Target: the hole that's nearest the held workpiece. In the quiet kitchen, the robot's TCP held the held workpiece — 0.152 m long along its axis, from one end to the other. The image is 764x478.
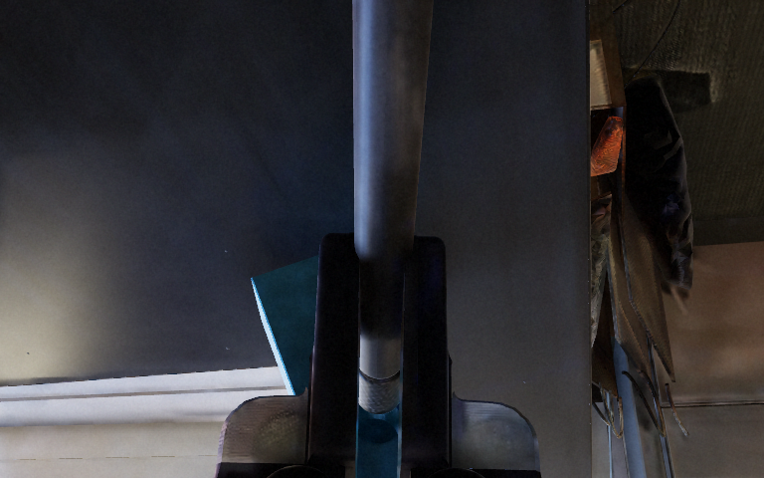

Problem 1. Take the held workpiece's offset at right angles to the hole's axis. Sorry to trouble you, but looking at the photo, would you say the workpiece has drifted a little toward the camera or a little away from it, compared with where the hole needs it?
away
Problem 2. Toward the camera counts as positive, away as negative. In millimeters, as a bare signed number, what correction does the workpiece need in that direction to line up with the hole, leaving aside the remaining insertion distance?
3
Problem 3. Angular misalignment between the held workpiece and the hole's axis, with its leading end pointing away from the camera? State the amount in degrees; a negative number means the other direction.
-8
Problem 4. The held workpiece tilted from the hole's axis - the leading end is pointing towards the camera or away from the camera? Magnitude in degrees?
8° towards
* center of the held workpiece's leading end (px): (378, 396)
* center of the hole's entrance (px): (376, 420)
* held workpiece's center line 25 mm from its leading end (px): (380, 332)
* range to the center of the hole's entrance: 17.5 cm
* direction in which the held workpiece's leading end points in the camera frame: [-0.02, 0.62, 0.79]
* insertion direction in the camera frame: [-0.02, 0.51, 0.86]
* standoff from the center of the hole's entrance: 6 mm
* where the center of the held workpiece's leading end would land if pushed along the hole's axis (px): (377, 406)
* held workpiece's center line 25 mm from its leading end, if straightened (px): (380, 349)
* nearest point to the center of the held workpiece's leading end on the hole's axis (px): (377, 411)
